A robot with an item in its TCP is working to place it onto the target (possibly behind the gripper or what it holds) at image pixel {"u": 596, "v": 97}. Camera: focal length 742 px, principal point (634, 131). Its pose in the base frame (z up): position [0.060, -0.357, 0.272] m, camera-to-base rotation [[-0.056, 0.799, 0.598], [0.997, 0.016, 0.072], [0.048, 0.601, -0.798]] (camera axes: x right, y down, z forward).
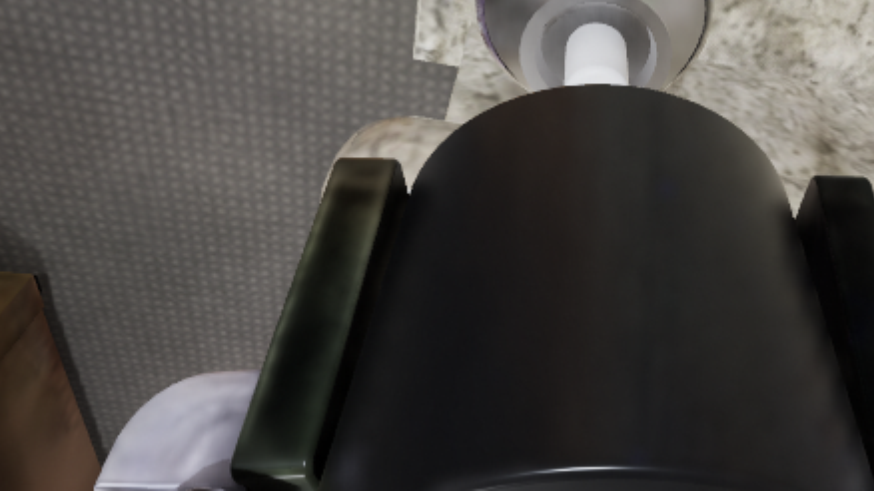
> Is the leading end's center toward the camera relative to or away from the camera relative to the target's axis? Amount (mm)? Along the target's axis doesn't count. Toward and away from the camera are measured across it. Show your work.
Leading end at (599, 243), target at (596, 97)
Gap along the axis ≈ 40.6 mm
Pushed straight on, it lands at (597, 79)
Its miss has a component of 17.8 px toward the camera
Scale that way ≈ 4.63 px/mm
Offset = 17.8 / 4.63 = 3.8 mm
Answer: Toward, 3.8 mm
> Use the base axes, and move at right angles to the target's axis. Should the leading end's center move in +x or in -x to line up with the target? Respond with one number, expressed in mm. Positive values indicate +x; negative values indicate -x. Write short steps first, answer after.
Move right ≈ -0.2 mm, along [-0.04, 1.00, 0.00]
Move away from the camera ≈ 3.8 mm, along [1.00, 0.04, 0.00]
x: -0.2 × -0.04 + 3.8 × 1.0 = 3.8 mm
Answer: +3.8
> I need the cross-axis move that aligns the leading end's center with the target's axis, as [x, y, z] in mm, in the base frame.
[3.8, -0.1, 0.0]
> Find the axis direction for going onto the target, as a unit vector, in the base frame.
[0.00, 0.00, -1.00]
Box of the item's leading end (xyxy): [405, 82, 789, 361]
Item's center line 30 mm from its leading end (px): (601, 451)
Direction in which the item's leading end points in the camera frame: [-0.04, -0.59, 0.81]
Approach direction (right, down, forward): [-0.05, -0.60, 0.80]
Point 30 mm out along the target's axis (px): (598, 210)
